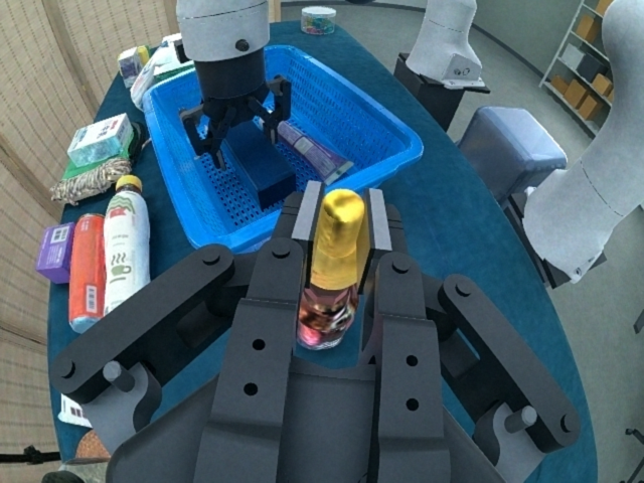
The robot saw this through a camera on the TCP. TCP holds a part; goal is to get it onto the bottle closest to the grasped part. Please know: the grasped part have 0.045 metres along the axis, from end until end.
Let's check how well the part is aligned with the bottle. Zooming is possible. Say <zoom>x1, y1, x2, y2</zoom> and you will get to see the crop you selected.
<zoom>260, 170, 420, 330</zoom>
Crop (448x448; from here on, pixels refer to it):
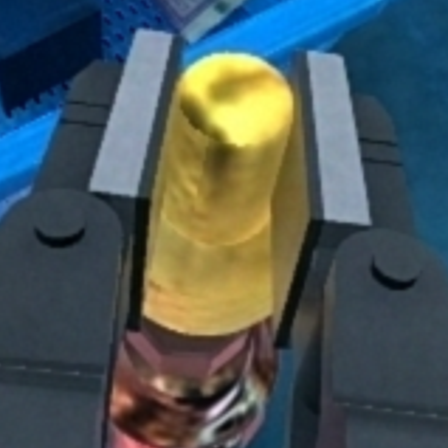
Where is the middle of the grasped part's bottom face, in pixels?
(203, 245)
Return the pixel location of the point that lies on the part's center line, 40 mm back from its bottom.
(231, 118)
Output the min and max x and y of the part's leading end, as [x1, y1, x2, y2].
[106, 162, 299, 337]
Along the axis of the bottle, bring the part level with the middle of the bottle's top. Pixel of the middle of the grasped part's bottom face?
(188, 320)
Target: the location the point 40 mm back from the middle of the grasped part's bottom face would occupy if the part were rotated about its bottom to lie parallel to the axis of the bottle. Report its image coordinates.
(229, 117)
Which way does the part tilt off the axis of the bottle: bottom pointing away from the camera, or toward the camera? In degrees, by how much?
0°
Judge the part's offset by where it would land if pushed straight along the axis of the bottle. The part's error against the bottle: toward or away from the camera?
Toward
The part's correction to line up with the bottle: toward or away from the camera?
Away
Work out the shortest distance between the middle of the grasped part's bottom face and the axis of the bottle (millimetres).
4.9 mm
